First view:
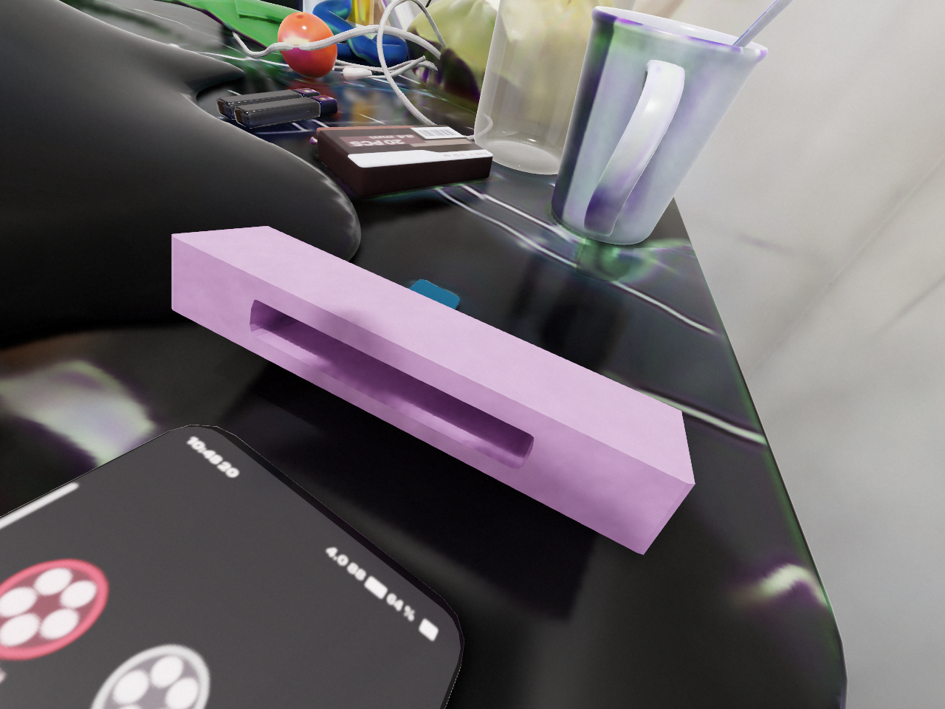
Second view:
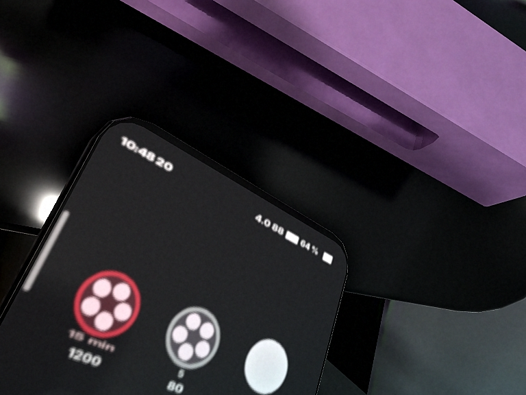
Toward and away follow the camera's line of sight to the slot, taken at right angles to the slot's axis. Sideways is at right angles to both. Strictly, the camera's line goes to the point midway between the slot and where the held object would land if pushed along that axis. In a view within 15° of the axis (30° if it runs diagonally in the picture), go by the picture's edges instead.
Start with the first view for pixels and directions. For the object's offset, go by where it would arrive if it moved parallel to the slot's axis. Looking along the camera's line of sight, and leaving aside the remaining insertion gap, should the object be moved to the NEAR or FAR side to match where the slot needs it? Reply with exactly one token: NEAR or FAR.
NEAR
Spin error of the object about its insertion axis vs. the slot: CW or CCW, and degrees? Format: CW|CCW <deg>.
CW 12
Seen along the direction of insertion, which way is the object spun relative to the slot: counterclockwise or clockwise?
It's spun clockwise.
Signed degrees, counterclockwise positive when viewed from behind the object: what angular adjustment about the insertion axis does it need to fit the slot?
+12
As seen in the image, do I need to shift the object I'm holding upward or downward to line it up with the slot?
upward
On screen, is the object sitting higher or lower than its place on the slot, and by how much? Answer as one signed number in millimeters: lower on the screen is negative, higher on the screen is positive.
-16.1 mm
